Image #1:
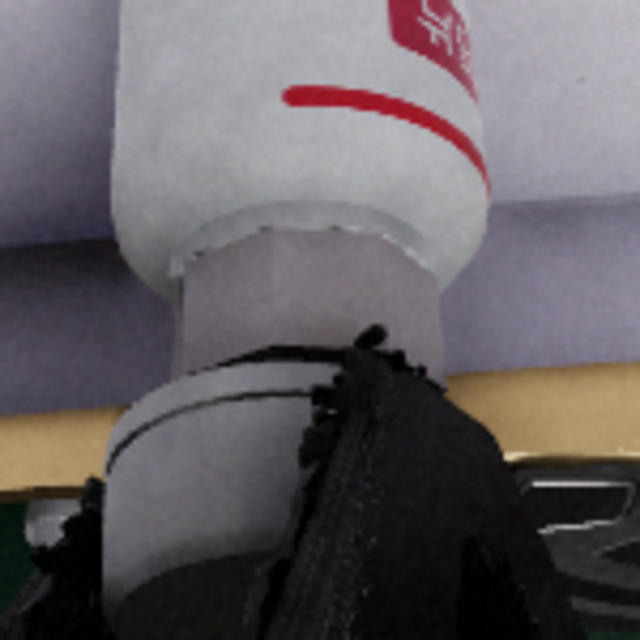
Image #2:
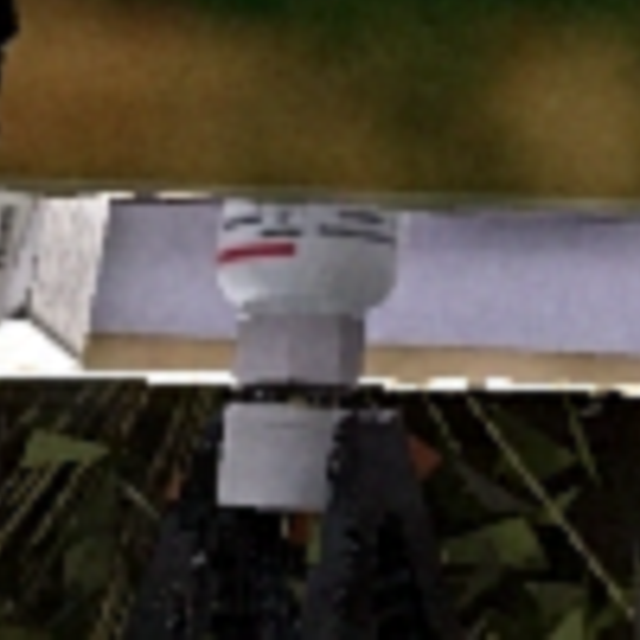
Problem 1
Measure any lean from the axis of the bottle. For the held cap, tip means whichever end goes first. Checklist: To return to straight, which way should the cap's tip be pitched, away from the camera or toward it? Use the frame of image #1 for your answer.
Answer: The tip should be pitched 5° toward the camera.
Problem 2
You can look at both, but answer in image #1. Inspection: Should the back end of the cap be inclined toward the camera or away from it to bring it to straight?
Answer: The back end should be inclined 5° away from the camera.
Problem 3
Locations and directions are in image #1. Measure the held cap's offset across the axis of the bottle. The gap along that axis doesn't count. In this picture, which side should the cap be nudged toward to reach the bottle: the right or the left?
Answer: It should be nudged toward the right.
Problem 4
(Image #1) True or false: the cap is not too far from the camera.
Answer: False
